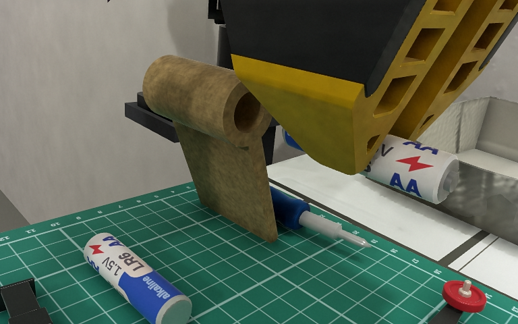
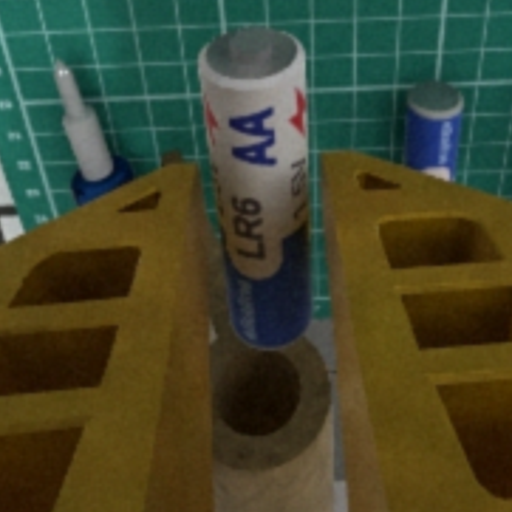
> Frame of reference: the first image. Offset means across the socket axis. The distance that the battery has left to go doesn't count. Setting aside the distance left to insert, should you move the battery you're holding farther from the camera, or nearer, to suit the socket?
Farther
